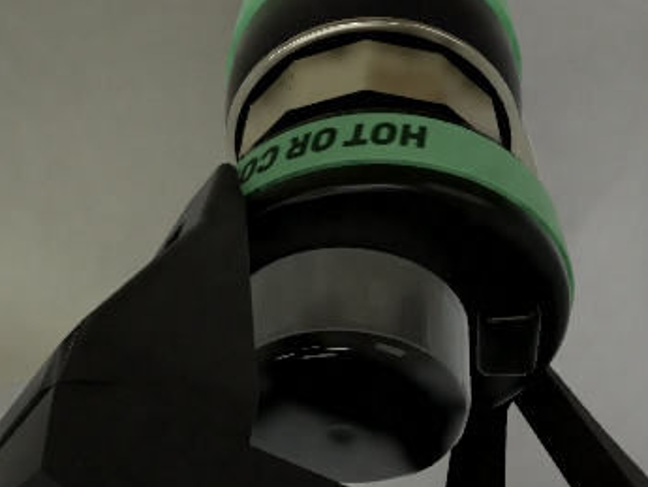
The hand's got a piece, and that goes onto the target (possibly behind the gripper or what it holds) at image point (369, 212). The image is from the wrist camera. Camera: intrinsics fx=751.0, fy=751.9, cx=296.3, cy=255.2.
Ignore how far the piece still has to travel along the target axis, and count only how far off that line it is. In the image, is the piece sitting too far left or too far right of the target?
Right
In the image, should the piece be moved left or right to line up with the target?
Left
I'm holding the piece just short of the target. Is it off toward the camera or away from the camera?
It's off toward the camera.
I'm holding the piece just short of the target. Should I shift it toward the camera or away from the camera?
I should shift it away from the camera.
